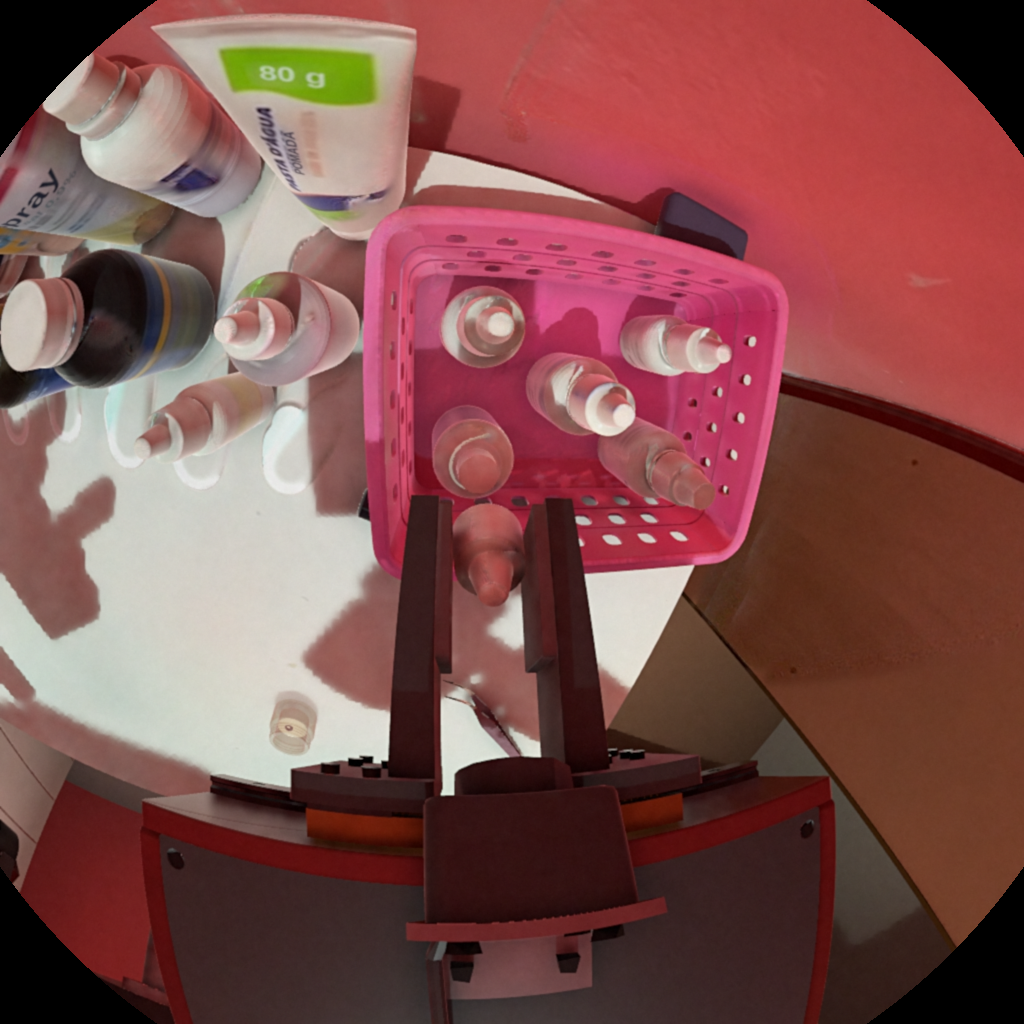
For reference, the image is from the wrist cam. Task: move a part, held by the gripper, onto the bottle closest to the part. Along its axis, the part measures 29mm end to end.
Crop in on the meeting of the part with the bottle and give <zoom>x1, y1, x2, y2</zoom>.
<zoom>310, 400, 570, 660</zoom>
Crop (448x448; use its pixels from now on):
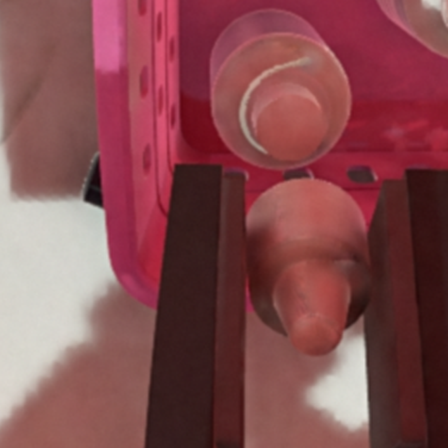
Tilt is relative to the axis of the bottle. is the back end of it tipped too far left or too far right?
left
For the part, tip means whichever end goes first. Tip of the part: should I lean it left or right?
Left.
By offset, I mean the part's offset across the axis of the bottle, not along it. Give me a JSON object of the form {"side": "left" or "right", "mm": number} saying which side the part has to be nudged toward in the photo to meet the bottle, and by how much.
{"side": "right", "mm": 3}
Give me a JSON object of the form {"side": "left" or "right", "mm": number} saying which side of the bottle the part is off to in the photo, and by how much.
{"side": "left", "mm": 3}
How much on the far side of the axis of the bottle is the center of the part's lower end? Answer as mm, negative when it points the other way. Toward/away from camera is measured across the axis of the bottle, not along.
8
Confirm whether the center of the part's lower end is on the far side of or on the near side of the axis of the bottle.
Far side
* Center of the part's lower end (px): (304, 233)
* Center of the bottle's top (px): (290, 128)
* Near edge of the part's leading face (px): (286, 179)
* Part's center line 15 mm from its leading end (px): (309, 281)
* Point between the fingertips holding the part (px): (308, 218)
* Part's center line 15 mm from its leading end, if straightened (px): (318, 280)
